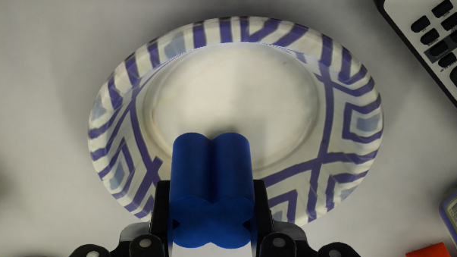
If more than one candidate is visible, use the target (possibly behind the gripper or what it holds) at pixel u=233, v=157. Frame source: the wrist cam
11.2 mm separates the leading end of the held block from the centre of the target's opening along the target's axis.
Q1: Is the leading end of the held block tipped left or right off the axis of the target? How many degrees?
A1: 1 degree right
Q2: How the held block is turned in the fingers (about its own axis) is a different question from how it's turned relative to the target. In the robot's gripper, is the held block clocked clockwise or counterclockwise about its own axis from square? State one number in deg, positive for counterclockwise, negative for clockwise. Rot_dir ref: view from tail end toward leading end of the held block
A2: 0
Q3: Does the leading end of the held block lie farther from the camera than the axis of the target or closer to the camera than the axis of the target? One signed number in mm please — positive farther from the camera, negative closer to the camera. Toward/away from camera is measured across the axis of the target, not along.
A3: -10
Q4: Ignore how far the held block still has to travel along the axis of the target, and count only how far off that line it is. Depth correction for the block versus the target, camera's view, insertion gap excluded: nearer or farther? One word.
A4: farther
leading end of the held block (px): [210, 160]
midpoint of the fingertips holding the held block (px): [210, 193]
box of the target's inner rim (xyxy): [106, 42, 365, 235]
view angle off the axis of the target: 43 degrees
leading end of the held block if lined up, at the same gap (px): [234, 172]
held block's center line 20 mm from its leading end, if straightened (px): [212, 190]
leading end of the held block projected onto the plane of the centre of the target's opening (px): [210, 145]
